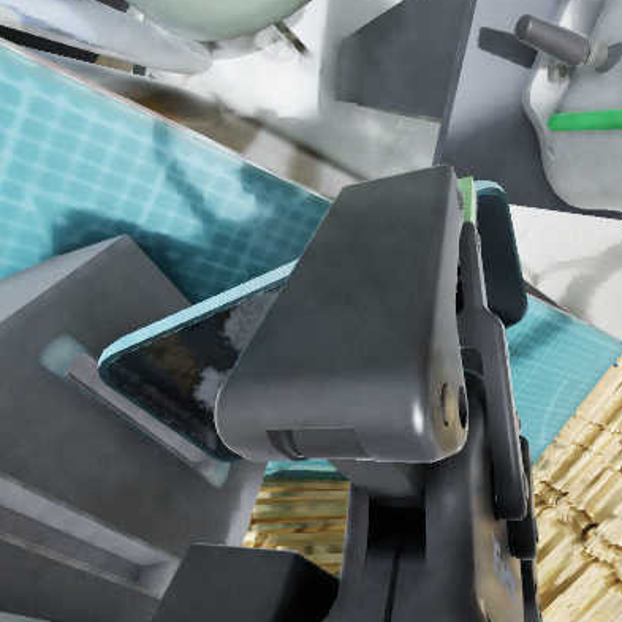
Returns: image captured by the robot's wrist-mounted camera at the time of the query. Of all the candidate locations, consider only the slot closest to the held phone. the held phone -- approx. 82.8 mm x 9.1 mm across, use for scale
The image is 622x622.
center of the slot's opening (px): (153, 422)
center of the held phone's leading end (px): (167, 418)
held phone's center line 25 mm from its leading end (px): (224, 390)
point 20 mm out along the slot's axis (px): (195, 411)
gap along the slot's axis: 10 mm
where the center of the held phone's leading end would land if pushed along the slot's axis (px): (145, 424)
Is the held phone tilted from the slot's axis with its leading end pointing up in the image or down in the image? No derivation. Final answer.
down
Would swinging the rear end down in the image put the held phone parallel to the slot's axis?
yes
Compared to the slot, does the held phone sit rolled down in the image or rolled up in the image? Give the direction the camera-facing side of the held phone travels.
down
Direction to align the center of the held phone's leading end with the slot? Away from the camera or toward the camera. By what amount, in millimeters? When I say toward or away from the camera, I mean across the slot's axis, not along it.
4 mm away
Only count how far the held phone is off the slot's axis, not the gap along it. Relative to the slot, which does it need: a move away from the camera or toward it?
away
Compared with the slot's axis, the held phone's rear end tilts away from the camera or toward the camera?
away
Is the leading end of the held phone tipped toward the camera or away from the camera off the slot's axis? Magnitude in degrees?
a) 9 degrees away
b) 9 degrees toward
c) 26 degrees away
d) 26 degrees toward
b
